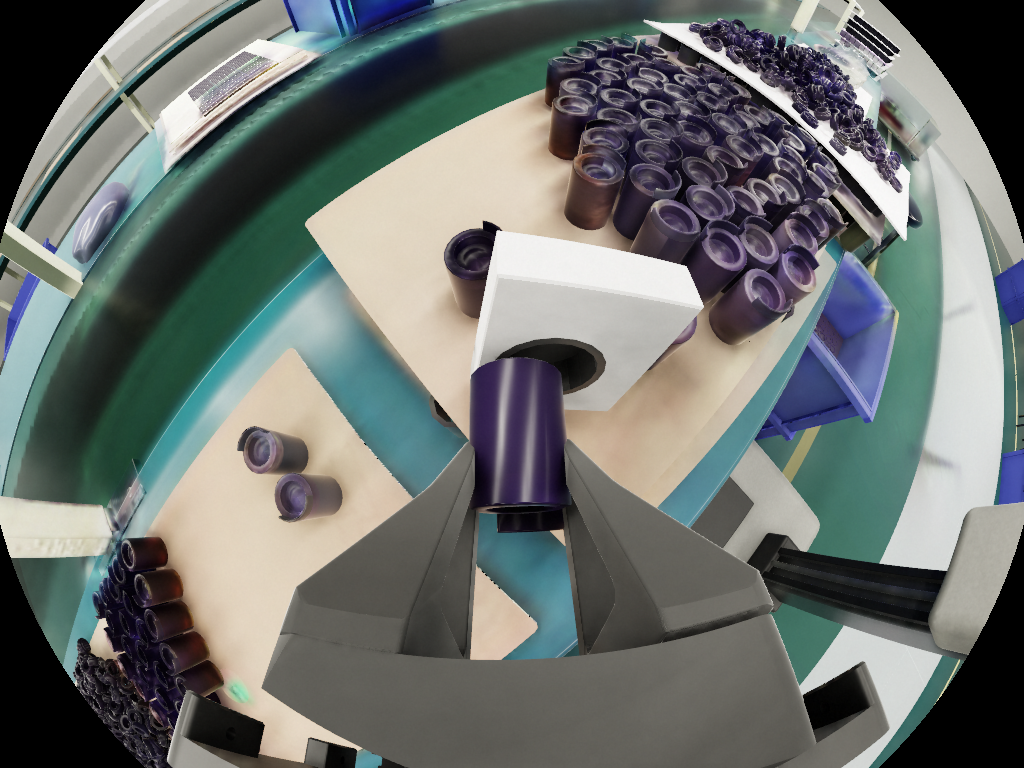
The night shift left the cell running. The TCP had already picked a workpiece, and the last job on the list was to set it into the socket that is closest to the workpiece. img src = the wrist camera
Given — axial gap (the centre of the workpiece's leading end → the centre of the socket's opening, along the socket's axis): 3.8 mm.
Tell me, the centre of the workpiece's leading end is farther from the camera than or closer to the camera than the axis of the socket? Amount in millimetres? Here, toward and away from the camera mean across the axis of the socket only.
closer, 3.6 mm

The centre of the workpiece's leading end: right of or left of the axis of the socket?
left

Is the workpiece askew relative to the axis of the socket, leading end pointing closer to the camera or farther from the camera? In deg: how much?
closer, 3.3 degrees

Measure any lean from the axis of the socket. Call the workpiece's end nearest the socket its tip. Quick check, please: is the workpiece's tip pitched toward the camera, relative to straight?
Yes

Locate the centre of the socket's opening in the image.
[548, 371]

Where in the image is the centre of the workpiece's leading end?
[515, 378]

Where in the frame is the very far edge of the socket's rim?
[548, 393]

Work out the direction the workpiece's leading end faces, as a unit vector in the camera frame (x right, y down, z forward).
[-0.03, -0.91, 0.42]

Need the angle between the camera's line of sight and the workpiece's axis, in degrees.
64.1 degrees

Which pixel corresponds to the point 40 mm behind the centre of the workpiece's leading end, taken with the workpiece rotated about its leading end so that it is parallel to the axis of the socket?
[520, 498]

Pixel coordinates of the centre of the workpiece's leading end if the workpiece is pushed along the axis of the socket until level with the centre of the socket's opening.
[515, 368]
